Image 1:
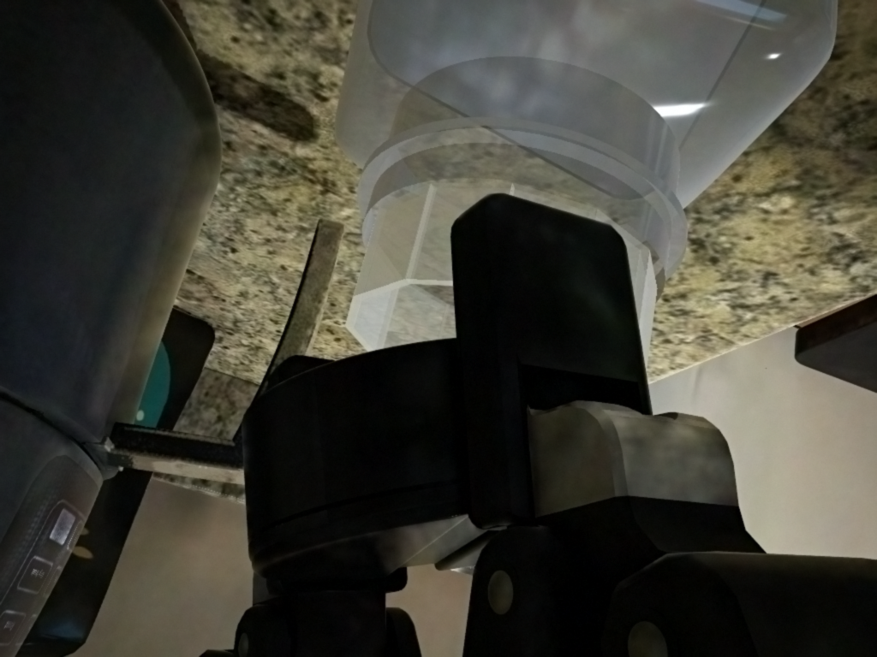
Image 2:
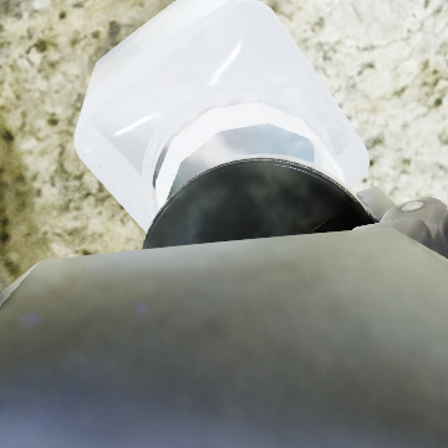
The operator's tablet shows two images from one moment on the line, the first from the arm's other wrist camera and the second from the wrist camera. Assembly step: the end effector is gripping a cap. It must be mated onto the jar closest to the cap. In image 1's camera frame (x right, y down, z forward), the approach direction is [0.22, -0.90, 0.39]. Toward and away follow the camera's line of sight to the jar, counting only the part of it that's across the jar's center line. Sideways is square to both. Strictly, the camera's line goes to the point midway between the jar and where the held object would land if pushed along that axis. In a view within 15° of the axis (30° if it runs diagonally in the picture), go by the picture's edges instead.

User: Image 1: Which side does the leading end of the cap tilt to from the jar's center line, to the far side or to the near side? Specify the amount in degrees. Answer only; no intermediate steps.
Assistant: 1° to the near side

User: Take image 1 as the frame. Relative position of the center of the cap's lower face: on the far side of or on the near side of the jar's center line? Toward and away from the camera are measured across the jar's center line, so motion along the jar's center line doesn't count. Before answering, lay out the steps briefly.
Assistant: Image 1: leading end at x=431, y=404, jar at x=492, y=352
Image 2: leading end at x=267, y=267, jar at x=254, y=210
Let g be the gap along the axis, d the offset away from image 1's camera, and s the offset to the right in image 1
s ≈ -7.2 mm
In image 1 it looks 9.0 mm out along the axis: 0.93 g + 0.38 d + 0.01 s = 9.0
In image 2 it looks -3.0 mm across the axis (right is positive): 0.92 d - 0.39 s = -3.0
Solving: g = 12.3 mm, d = -6.3 mm
=> Near side

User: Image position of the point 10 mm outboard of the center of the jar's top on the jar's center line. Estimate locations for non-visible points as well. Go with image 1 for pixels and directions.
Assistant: x=479, y=413

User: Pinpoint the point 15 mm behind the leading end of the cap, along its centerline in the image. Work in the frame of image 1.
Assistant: x=446, y=508

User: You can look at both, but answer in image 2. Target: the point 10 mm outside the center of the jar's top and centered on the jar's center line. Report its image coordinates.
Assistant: x=262, y=226

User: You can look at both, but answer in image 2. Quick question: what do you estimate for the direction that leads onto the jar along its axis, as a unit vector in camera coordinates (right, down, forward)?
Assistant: [-0.18, -0.49, 0.85]

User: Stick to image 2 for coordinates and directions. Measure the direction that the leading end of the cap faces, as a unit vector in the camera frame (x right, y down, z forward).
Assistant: [0.07, -0.26, 0.96]

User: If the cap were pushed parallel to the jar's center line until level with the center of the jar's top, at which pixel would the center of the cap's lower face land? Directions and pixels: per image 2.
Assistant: x=258, y=245

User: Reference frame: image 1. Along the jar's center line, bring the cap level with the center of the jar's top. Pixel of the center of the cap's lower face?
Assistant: x=449, y=327
